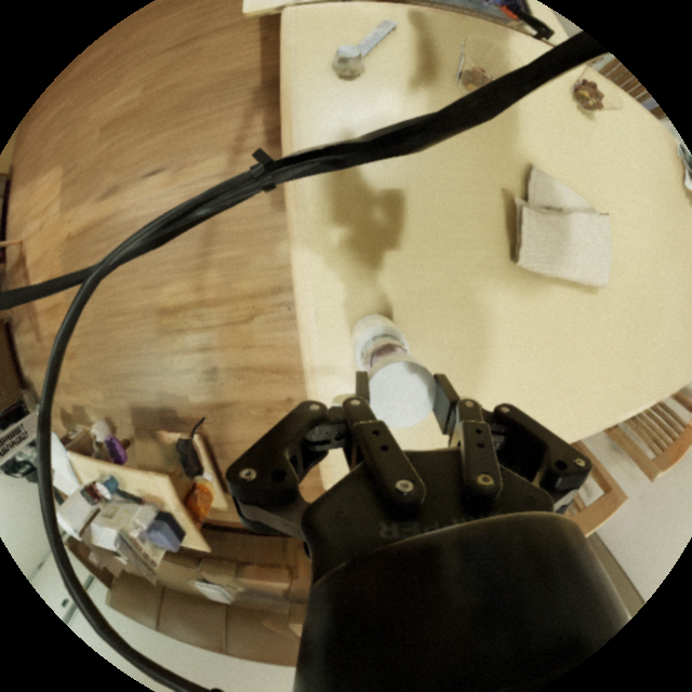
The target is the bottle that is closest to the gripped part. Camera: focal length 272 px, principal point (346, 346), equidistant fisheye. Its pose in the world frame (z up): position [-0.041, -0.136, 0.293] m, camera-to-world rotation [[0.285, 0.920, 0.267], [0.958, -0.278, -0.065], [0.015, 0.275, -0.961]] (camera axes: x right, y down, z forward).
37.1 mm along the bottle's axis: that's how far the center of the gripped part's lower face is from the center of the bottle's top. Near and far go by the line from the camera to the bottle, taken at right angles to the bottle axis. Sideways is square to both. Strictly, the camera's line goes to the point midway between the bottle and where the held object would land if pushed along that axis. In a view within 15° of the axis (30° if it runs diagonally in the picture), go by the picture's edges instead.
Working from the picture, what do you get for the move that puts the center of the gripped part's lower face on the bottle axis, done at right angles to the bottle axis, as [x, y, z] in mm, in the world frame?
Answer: [-0.2, 0.0, 0.0]
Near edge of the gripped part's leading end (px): (384, 356)

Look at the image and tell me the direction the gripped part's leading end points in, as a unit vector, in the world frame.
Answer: [0.08, 0.05, -1.00]
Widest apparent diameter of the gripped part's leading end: 67 px
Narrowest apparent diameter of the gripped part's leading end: 62 px

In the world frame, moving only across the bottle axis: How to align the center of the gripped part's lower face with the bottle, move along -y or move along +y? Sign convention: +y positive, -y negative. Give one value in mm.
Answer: 0.0
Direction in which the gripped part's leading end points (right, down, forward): [0.06, -0.22, 0.97]
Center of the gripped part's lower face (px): (398, 386)
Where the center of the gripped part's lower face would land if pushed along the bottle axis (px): (389, 366)

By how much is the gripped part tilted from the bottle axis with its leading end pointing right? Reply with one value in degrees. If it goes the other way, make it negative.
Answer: 2
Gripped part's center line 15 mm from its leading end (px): (401, 395)

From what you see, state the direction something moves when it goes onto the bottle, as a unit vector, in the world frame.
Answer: [0.00, 0.00, -1.00]
